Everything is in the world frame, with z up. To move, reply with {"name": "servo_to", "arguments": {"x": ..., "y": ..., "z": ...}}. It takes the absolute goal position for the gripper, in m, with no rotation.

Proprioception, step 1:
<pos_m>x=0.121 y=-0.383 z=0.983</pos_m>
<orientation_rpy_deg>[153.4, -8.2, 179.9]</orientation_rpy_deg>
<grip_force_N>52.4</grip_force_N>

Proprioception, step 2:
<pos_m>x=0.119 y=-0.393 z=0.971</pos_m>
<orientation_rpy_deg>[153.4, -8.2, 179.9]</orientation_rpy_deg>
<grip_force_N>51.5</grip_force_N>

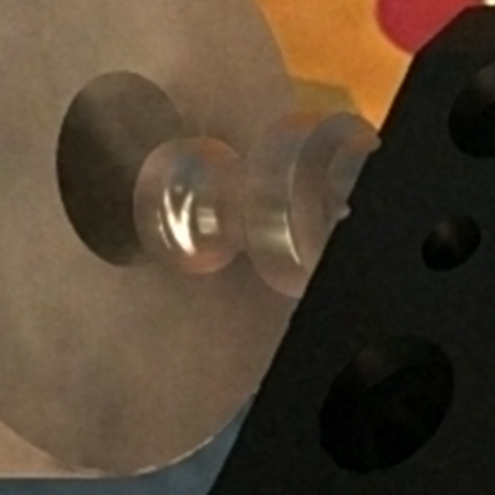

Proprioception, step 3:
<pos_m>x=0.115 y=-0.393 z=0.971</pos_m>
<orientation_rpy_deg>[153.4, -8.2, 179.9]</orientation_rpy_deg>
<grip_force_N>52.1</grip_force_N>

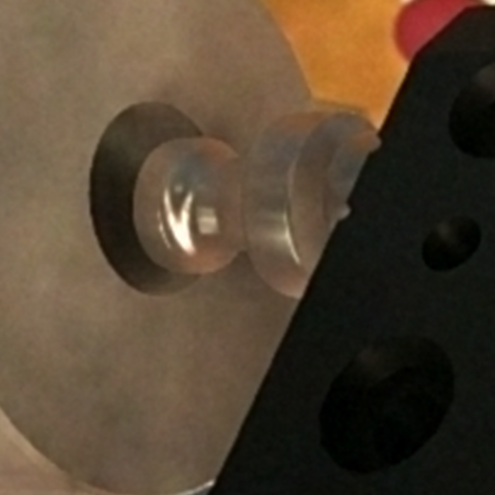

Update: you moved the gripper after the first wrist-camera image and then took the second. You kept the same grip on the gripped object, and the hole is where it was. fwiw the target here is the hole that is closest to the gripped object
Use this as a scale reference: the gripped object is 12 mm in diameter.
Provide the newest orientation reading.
[153.4, -8.2, 179.9]
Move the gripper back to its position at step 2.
{"name": "servo_to", "arguments": {"x": 0.119, "y": -0.393, "z": 0.971}}
